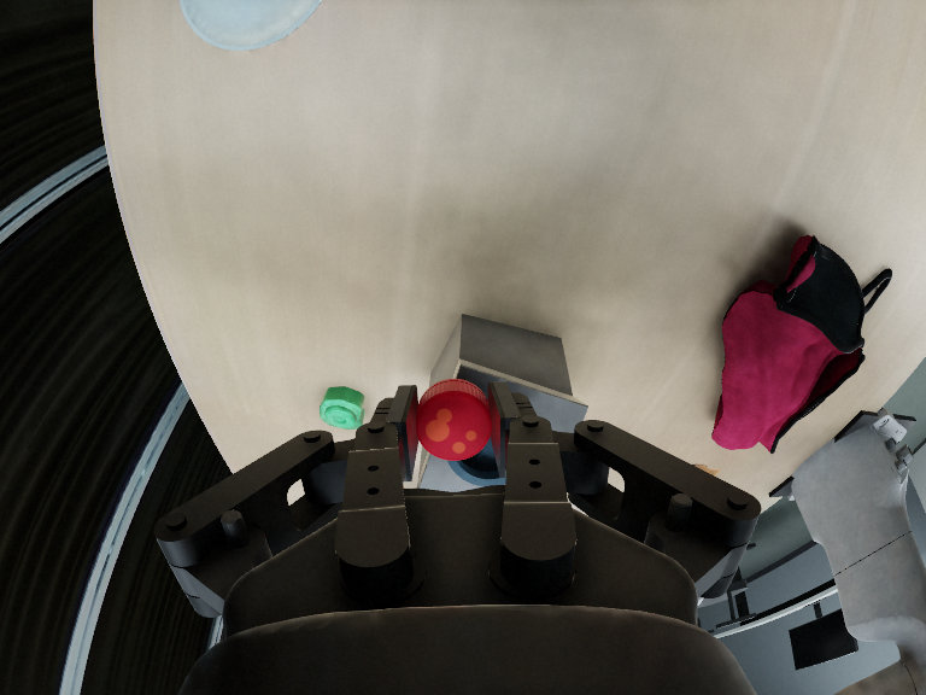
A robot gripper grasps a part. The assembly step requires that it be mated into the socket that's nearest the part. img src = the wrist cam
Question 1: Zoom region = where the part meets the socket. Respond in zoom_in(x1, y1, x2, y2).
zoom_in(370, 290, 610, 530)
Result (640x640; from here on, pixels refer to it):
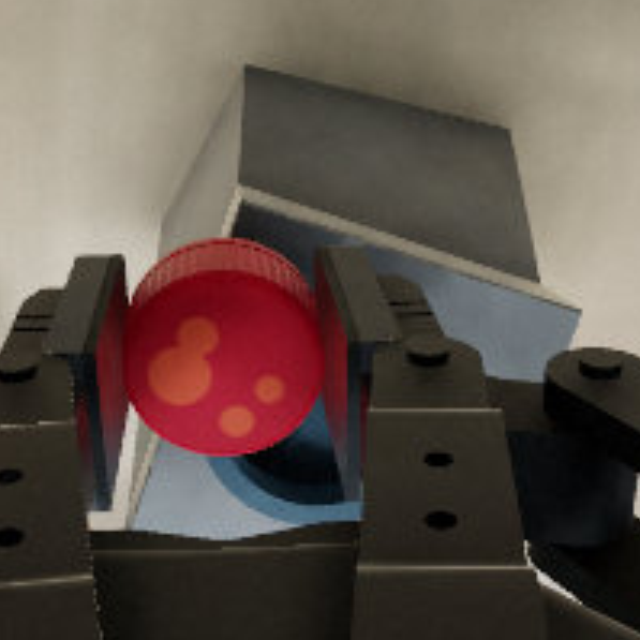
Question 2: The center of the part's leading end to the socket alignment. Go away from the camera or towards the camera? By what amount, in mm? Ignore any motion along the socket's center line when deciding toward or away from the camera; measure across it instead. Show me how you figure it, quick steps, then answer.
Leading end at (222, 328), socket at (321, 412)
Gap along the axis ≈ 4.9 mm
Pushed straight in, it lands at (222, 321)
Its miss has a component of 108.6 px towards the camera
Scale that way ≈ 6.05 px/mm
Offset = 108.6 / 6.05 = 18.0 mm
Answer: 18.0 mm away
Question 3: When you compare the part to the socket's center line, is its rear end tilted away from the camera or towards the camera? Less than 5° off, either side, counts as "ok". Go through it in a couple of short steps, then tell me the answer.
If it were straight, the part would be seen about 13° from end-on
It's seen about 22° from end-on
Its rear end leans 22 - 13 = 9° away from the camera, so its leading end points towards the camera
Answer: Away
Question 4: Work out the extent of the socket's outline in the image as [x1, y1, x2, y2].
[220, 314, 420, 505]
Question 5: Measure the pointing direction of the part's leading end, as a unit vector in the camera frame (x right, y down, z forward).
[-0.04, -0.21, 0.98]
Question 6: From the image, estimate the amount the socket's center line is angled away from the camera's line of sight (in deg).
18
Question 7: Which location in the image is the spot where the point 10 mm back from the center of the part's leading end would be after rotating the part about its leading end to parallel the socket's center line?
(223, 344)
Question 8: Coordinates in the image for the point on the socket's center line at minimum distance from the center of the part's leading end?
(324, 422)
